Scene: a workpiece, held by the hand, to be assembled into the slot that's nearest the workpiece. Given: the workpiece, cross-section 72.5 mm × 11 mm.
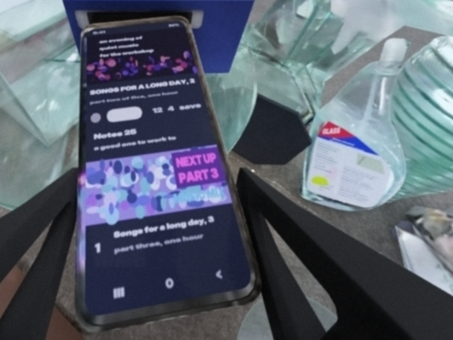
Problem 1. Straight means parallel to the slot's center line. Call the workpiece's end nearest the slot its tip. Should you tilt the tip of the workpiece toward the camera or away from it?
away
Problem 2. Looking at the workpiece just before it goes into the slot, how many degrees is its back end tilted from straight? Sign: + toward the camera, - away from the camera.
-11°
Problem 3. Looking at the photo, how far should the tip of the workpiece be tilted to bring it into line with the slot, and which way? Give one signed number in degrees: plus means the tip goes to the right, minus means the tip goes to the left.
6°
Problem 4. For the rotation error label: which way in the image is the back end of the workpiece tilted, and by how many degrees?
Right, 6°
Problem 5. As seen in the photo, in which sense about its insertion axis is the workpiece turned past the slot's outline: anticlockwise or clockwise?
anticlockwise
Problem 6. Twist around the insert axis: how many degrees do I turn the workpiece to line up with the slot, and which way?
2°, clockwise
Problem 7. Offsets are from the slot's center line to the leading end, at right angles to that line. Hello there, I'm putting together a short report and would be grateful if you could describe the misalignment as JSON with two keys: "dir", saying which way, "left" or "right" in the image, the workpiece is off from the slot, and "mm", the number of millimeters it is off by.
{"dir": "left", "mm": 3}
